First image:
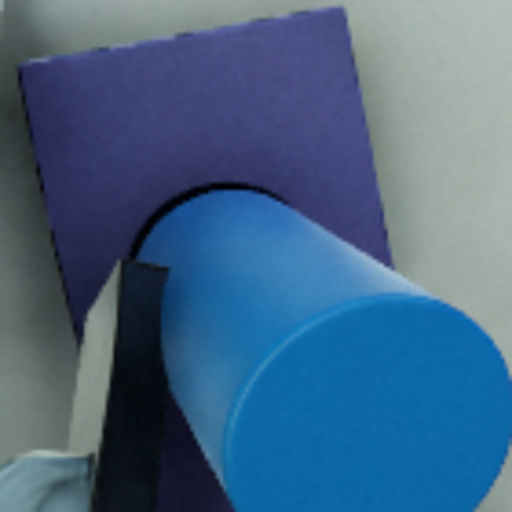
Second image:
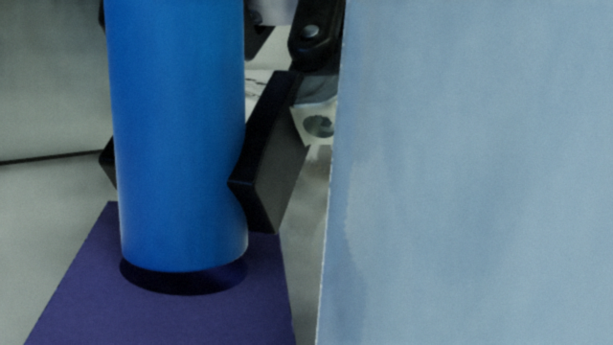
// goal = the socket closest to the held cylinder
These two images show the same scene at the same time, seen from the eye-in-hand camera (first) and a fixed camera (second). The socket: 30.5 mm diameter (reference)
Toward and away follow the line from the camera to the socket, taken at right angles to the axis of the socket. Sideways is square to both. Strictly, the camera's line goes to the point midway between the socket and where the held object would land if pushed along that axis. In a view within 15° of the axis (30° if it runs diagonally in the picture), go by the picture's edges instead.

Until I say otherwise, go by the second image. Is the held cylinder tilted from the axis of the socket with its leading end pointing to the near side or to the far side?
near side
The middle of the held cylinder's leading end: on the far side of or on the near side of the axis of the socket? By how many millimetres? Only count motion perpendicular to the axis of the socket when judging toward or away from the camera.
0 mm
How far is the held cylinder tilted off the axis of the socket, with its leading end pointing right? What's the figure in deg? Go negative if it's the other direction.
5
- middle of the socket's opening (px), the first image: (225, 279)
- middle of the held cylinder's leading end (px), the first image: (229, 285)
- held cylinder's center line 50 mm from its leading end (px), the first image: (343, 409)
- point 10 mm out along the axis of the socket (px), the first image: (234, 296)
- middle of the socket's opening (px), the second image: (184, 265)
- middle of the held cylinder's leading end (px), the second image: (185, 248)
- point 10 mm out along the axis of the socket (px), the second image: (187, 227)
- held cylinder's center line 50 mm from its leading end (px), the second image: (177, 34)
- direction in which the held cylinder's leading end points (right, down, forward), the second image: [-0.01, 0.97, 0.26]
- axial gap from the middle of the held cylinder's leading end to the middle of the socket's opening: 5 mm
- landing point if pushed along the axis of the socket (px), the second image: (184, 266)
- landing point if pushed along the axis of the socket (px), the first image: (225, 277)
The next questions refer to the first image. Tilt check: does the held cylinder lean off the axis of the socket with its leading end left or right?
left
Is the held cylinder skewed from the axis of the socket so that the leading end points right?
no
